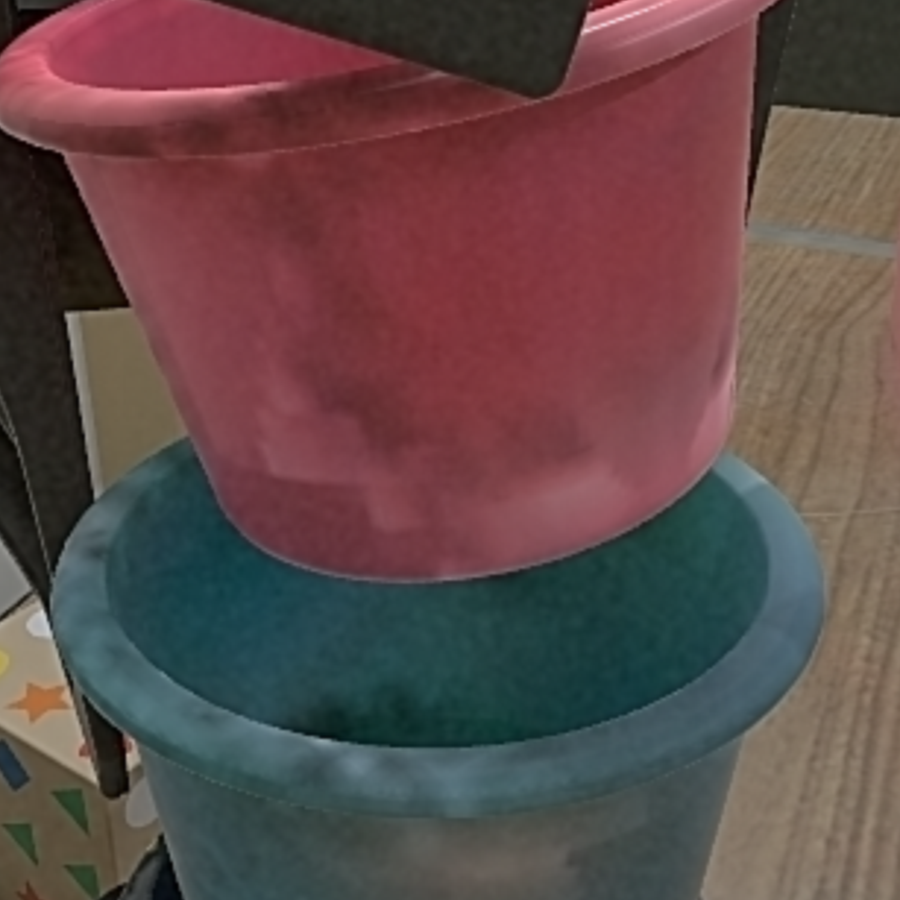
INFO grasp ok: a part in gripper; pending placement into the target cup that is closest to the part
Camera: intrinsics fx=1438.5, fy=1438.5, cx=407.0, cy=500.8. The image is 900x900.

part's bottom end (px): (470, 436)
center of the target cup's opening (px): (434, 538)
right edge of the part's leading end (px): (730, 398)
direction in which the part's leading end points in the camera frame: [0.18, 0.84, 0.51]
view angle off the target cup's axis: 58°
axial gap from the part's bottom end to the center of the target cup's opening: 7.2 mm
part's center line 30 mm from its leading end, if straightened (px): (472, 148)
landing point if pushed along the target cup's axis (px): (470, 497)
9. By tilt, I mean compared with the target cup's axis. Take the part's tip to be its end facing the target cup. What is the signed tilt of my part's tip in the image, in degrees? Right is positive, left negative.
10°
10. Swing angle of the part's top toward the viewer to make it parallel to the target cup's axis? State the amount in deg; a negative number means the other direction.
-1
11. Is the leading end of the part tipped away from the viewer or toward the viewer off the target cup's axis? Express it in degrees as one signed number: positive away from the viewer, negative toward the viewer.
1
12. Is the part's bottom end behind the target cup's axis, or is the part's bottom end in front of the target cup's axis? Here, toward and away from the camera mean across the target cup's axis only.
behind
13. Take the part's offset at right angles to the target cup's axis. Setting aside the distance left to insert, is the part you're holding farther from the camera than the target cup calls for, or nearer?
Farther
